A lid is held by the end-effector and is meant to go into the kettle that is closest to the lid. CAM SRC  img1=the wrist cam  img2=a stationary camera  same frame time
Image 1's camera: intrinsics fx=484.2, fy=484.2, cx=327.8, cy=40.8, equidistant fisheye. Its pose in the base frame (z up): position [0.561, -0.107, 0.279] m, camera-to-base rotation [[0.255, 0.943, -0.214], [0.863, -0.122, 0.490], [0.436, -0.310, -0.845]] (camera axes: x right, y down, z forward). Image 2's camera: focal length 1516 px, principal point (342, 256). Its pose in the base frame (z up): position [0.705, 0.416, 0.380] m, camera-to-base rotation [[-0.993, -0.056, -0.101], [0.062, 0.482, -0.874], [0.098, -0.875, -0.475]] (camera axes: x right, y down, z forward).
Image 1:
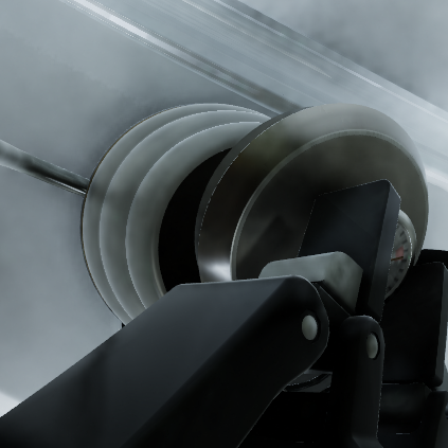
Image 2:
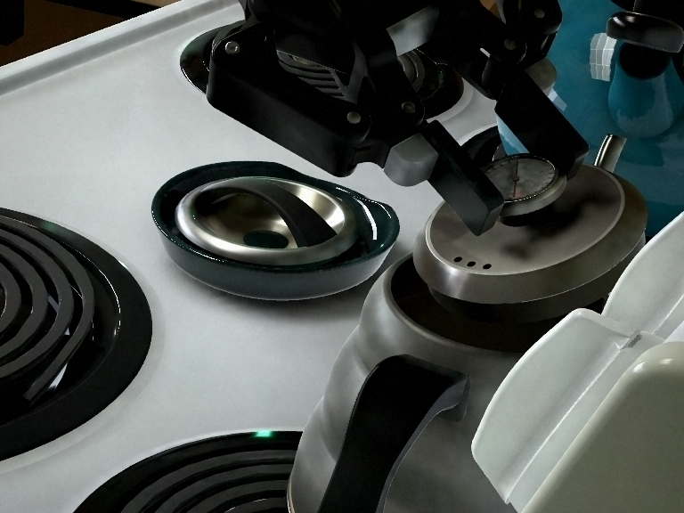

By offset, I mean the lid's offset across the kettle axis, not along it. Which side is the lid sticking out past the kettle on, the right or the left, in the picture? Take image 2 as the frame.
right
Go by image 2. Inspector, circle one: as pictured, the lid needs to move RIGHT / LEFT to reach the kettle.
Left
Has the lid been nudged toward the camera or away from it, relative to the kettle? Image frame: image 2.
Toward it
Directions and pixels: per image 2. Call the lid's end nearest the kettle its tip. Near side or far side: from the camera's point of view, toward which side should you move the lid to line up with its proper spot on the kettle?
Far side
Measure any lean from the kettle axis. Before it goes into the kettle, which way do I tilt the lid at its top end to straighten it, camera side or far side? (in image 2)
Far side
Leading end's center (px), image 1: (310, 224)
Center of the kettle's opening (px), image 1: (268, 250)
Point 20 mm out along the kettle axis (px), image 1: (289, 255)
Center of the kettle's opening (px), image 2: (498, 296)
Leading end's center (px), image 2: (534, 255)
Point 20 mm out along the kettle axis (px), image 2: (506, 248)
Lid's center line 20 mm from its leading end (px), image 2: (522, 208)
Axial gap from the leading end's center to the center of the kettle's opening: 2.27 cm
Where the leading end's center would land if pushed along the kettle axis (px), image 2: (524, 310)
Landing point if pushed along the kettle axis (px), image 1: (285, 222)
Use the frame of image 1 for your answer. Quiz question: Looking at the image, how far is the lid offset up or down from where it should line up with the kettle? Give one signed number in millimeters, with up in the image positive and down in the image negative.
+11.1 mm
